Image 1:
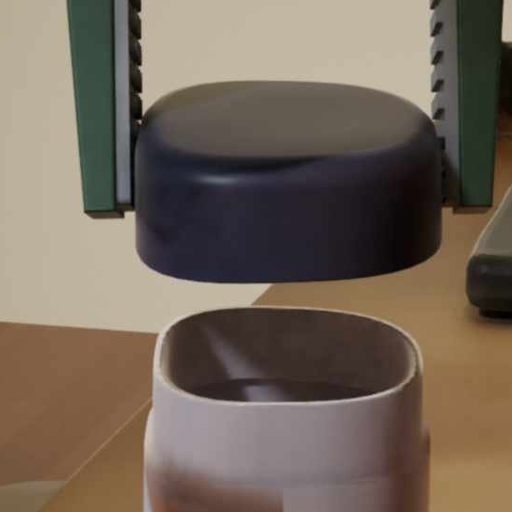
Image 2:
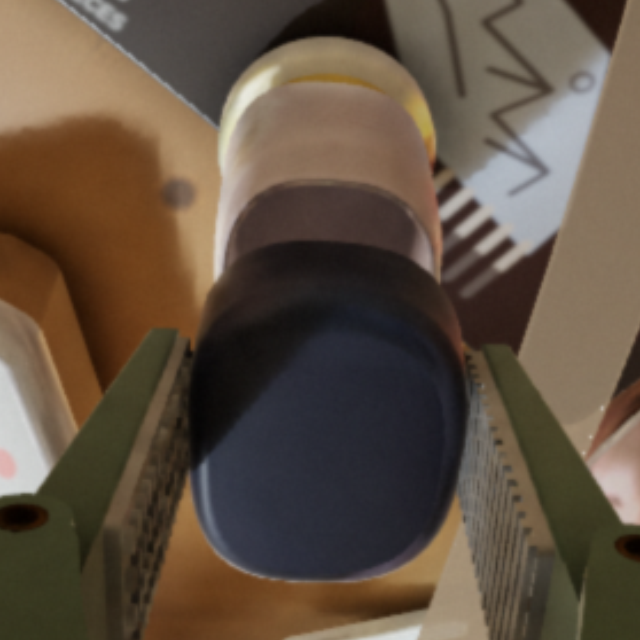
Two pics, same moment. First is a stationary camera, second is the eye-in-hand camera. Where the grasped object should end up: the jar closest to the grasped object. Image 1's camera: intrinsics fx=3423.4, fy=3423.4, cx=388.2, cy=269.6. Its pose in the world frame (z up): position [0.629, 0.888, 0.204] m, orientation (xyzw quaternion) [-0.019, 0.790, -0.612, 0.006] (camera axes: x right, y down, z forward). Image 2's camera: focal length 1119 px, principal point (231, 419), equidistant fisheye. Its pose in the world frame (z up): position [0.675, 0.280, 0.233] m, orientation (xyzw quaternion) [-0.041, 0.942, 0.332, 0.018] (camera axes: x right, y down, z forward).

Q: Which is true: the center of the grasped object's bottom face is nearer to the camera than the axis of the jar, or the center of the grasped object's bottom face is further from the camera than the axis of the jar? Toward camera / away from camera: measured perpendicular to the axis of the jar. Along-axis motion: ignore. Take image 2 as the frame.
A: Further
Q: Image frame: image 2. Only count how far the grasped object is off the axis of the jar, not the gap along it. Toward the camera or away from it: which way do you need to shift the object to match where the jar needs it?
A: Toward
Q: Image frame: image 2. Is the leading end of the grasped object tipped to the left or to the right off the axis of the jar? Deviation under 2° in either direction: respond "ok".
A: ok
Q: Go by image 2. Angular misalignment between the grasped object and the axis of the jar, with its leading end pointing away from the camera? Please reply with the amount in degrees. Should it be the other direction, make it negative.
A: 0
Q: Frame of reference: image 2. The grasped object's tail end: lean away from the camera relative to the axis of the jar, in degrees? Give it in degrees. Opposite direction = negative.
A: 0
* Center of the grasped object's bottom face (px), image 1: (289, 231)
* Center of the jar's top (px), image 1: (288, 352)
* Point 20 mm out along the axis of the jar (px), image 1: (289, 223)
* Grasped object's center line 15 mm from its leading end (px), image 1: (289, 133)
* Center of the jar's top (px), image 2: (328, 311)
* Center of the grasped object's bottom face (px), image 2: (327, 395)
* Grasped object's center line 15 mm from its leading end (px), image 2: (327, 453)
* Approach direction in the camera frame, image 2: [0.06, -0.62, 0.78]
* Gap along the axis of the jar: 19.8 mm
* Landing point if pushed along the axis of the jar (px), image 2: (326, 330)
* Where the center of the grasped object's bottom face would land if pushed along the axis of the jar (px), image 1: (288, 359)
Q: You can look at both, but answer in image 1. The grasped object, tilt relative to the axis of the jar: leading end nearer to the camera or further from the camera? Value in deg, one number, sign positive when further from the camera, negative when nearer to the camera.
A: 0
